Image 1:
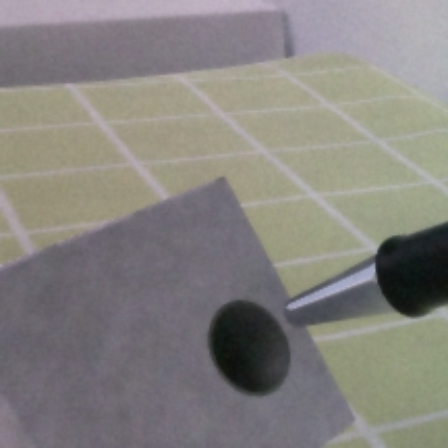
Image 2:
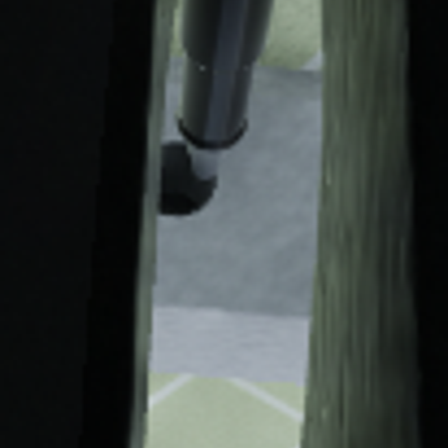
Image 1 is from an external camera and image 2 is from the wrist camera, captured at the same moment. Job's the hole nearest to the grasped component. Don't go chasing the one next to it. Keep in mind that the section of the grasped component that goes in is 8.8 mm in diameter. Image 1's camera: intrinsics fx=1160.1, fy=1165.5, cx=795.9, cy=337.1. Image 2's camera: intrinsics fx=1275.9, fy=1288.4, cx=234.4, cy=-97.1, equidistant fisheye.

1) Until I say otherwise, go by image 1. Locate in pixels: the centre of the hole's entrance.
(250, 348)
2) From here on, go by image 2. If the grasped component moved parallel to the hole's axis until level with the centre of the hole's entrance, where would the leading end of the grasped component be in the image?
(199, 200)
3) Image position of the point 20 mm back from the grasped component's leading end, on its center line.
(214, 101)
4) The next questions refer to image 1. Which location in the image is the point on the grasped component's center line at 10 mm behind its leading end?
(365, 290)
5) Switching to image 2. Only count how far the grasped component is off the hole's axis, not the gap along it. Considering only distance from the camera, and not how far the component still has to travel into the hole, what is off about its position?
It is too close to the camera
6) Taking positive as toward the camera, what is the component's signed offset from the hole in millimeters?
+2.7 mm
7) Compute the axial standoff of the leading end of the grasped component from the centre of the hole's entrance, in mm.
11.6
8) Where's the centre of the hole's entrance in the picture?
(176, 178)
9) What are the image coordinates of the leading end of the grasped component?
(205, 168)
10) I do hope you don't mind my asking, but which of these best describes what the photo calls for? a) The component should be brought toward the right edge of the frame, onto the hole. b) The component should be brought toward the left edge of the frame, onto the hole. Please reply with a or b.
b
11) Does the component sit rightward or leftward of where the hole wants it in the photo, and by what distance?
Rightward, 3.7 mm
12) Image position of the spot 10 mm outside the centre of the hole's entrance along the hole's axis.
(179, 150)
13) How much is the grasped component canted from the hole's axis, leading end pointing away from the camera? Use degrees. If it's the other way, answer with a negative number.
0
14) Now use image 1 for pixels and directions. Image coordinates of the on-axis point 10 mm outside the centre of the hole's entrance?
(315, 327)
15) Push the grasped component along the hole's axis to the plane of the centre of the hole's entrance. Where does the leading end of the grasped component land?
(216, 338)
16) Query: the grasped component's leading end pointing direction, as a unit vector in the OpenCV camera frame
[-0.91, 0.23, 0.36]
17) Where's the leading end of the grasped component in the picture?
(293, 313)
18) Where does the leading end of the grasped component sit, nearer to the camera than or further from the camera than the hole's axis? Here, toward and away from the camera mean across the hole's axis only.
nearer
